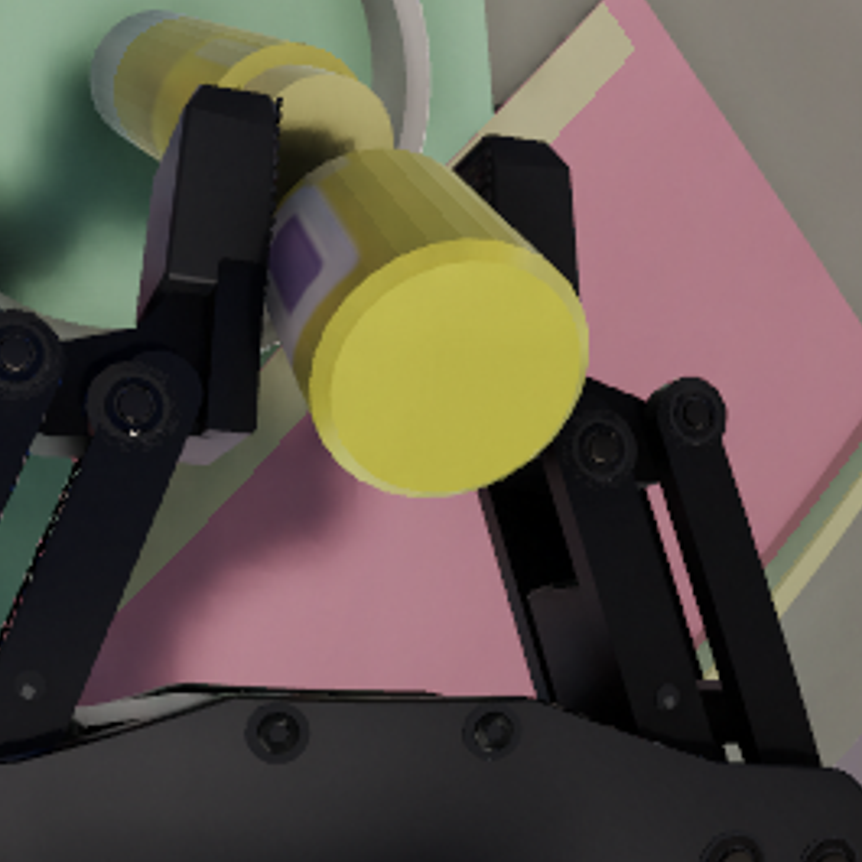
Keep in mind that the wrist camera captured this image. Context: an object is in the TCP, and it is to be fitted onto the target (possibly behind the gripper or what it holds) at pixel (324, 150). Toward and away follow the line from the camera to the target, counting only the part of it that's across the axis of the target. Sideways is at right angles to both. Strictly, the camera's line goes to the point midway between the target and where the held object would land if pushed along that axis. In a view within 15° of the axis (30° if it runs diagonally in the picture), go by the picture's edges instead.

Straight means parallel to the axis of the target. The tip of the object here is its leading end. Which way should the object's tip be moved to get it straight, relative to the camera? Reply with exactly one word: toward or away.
toward
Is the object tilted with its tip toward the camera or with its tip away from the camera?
It's tilted 7° with its tip away from the camera.
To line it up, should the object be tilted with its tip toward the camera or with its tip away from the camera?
Tilt it 7° with its tip toward the camera.
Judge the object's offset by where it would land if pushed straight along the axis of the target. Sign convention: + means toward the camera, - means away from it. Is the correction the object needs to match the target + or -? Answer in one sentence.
The correction is -.
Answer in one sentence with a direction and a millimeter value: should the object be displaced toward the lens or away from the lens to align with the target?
It should be displaced 1.4 mm away from the lens.
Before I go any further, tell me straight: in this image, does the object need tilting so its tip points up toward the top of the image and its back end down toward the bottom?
No
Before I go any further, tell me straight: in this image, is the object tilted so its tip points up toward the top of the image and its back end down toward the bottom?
Yes
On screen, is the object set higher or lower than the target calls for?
lower
